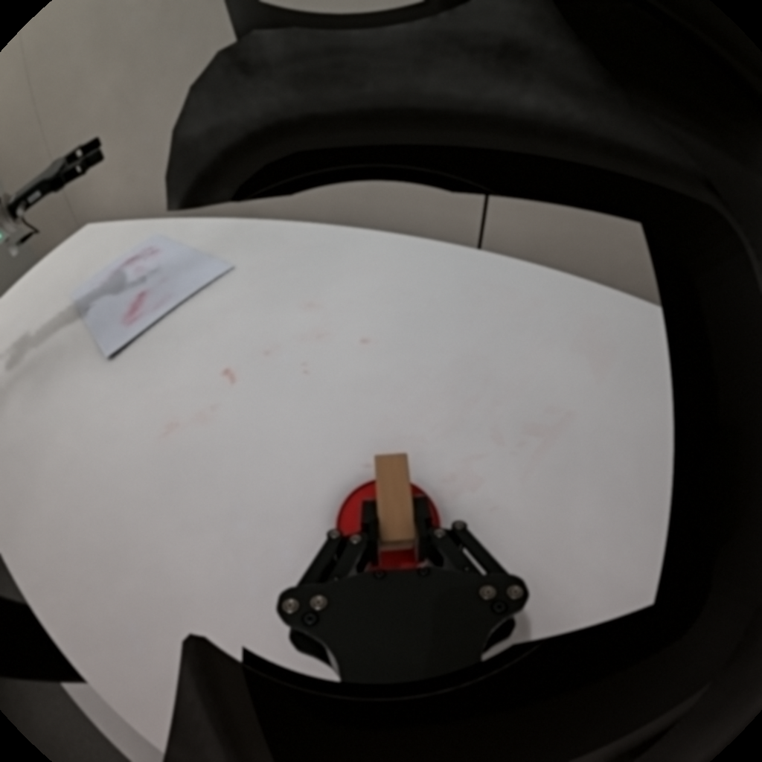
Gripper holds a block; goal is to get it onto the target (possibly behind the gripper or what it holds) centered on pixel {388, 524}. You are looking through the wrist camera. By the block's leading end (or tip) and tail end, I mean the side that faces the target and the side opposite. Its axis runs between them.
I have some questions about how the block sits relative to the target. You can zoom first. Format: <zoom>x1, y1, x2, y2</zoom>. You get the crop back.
<zoom>300, 440, 500, 640</zoom>
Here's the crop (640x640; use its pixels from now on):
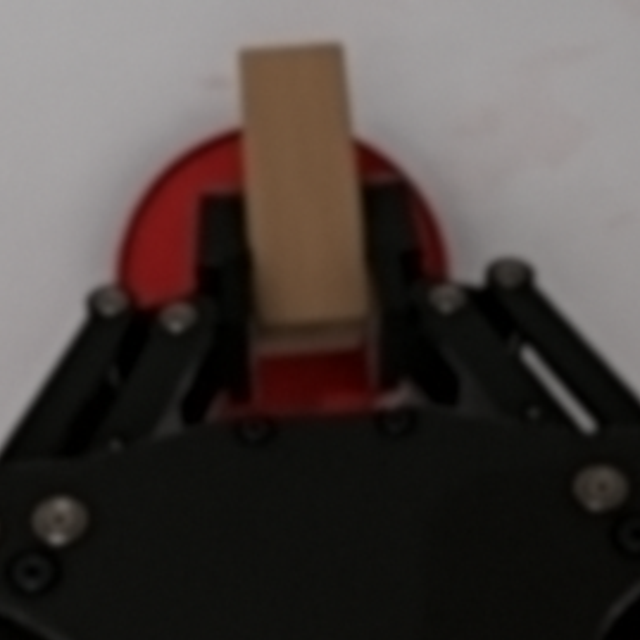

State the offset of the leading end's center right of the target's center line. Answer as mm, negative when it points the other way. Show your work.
Leading end at (299, 227), target at (282, 271)
Gap along the axis ≈ 19.7 mm
Pushed straight on, it lands at (298, 258)
Its miss has a component of 16.6 px right
Scale that way ≈ 5.29 px/mm
Offset = 16.6 / 5.29 = 3.1 mm
=> 3.1

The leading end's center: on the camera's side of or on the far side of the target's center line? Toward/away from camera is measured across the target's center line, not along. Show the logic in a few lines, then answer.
Leading end at (299, 227), target at (282, 271)
Gap along the axis ≈ 19.7 mm
Pushed straight on, it lands at (298, 258)
Its miss has a component of 12.9 px away from the camera
Scale that way ≈ 4.95 px/mm
Offset = 12.9 / 4.95 = 2.6 mm
=> far side

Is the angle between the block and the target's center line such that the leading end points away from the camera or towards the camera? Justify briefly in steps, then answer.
If it were straight, the block would be seen about 18° from end-on
It's seen about 15° from end-on
Its tail end leans 18 - 15 = 3° towards the camera, so its leading end points away from the camera
=> away
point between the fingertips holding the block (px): (301, 209)
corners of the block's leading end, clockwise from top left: (243, 112), (336, 106), (360, 347), (259, 355)
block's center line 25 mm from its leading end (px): (301, 185)
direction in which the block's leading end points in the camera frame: [0.02, 0.59, 0.80]
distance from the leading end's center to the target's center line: 4.1 mm
